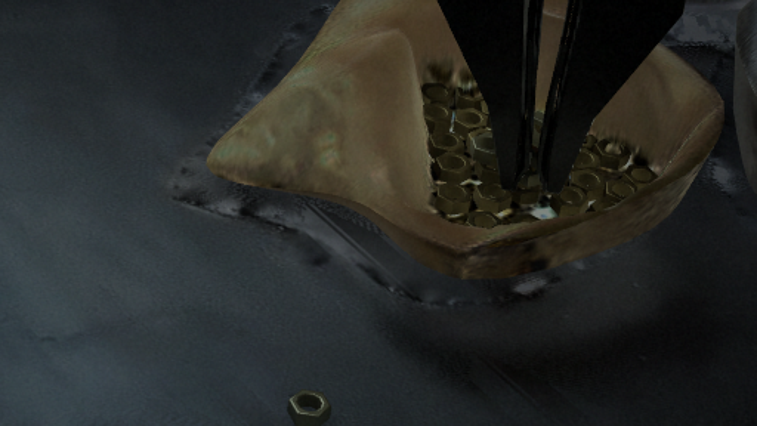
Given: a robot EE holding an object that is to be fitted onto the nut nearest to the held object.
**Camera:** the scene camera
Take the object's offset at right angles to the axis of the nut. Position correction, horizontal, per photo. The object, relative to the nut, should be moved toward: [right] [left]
Left

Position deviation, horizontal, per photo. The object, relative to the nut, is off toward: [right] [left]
Right

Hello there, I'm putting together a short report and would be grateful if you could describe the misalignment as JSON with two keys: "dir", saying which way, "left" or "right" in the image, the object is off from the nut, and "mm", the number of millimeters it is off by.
{"dir": "right", "mm": 0.7}

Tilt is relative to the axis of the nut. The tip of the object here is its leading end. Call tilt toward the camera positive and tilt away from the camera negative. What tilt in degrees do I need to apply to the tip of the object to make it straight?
+7°

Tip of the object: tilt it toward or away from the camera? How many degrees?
Toward, 7°

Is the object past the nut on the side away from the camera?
No

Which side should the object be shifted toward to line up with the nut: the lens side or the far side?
the far side

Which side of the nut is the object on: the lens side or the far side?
the lens side
